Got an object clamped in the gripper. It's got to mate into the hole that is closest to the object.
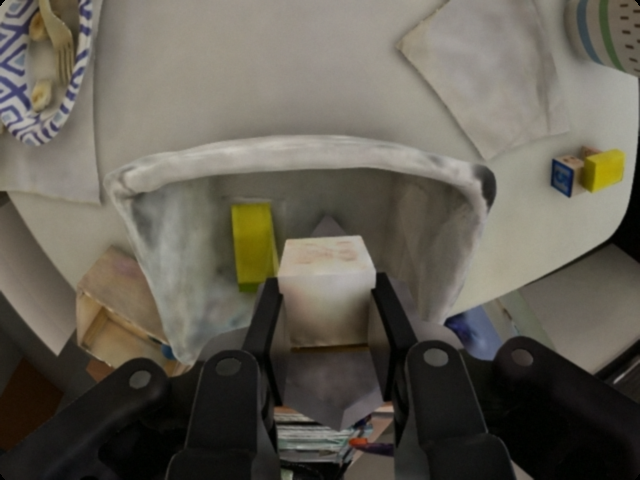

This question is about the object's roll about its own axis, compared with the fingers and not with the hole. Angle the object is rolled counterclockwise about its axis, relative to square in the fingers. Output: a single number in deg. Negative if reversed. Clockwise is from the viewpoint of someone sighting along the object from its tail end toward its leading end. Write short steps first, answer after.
Across its leading end, its midline runs from (290, 322) to (365, 317)
Square in the fingers, that would run from (290, 322) to (365, 318)
So it's rolled about 0°
Final answer: 0
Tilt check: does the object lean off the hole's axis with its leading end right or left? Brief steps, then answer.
Leading end at (328, 320)
20 mm back along its center line: (326, 274)
If it were straight, that would be at (329, 281)
The difference has a component of 4.1 px left
At about 2.98 px/mm, that's 4.1 / 2.98 = 1.4 mm
Its tail end leans asin(1.4 / 20) = 4° that way, so its leading end points right
Final answer: right
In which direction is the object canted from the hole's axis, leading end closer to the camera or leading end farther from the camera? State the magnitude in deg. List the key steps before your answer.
Leading end at (328, 320)
20 mm back along its center line: (326, 274)
If it were straight, that would be at (329, 281)
The difference has a component of 7.2 px farther from the camera
At about 1.95 px/mm, that's 7.2 / 1.95 = 3.7 mm
Its tail end leans asin(3.7 / 20) = 11° that way, so its leading end points closer to the camera
Final answer: 11° closer
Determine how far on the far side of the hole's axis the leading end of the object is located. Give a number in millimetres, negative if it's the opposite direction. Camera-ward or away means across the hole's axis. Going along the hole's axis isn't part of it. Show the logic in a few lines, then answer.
Leading end at (328, 320), hole at (336, 316)
Gap along the axis ≈ 11.9 mm
Pushed straight in, it lands at (327, 339)
Its miss has a component of 22.9 px closer to the camera
Scale that way ≈ 1.81 px/mm
Offset = 22.9 / 1.81 = 12.7 mm
Final answer: -12.7
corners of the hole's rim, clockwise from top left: (299, 290), (369, 289), (381, 346), (296, 348)
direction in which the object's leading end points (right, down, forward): [0.05, 0.93, 0.37]
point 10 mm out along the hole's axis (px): (337, 300)
